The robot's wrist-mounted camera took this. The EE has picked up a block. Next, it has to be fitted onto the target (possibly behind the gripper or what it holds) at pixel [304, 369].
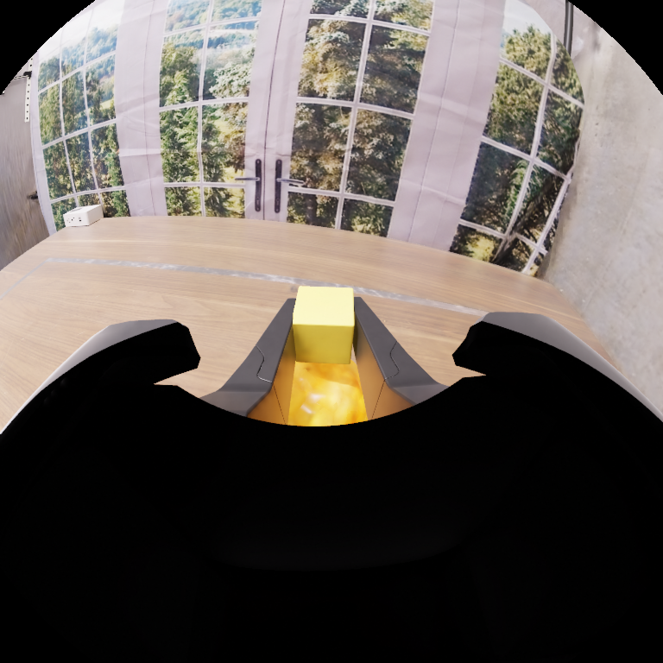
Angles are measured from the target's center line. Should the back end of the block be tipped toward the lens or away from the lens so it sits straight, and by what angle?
Away from the lens, 6°
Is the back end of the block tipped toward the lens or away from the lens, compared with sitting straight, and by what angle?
Toward the lens, 6°
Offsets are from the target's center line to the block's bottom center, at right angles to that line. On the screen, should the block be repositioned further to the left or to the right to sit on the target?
It should be repositioned further to the left.
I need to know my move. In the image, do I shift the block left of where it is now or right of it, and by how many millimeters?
Left of it, 8 mm
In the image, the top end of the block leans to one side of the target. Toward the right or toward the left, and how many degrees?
Toward the left, 6°
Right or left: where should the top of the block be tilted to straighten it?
right
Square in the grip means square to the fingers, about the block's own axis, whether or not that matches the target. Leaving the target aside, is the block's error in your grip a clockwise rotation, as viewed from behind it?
Yes
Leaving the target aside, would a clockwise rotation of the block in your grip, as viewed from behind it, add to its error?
Yes
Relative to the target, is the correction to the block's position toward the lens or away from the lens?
Toward the lens
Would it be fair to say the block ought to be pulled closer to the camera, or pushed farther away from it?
pulled
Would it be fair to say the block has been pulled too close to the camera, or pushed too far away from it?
pushed
